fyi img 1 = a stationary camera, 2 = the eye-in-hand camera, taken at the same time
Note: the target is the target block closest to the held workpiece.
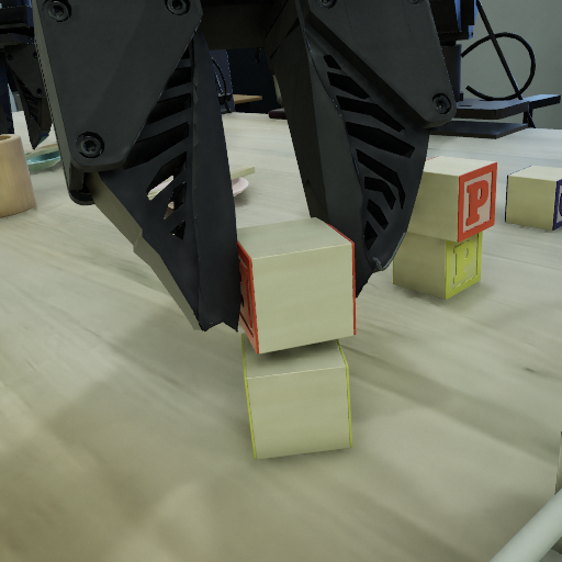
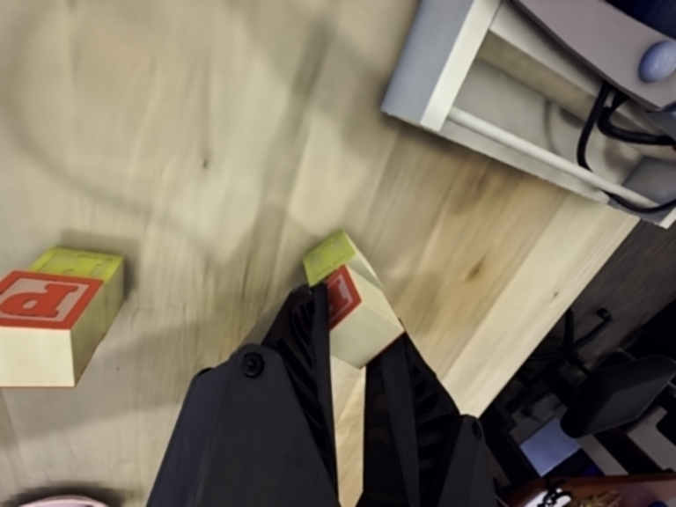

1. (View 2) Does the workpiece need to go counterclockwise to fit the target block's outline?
No

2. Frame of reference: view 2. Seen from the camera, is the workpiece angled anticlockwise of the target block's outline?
Yes

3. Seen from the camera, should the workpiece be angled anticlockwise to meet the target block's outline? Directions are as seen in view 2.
No

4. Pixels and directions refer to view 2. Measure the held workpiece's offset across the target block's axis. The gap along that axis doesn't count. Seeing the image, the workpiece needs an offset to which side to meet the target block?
The right

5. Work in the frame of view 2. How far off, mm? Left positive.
3.9 mm

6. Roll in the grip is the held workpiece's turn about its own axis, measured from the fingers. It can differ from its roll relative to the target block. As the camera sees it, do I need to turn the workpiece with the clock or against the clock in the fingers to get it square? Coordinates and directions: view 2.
against

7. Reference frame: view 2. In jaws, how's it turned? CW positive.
+8°

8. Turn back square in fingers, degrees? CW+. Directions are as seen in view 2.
-8°
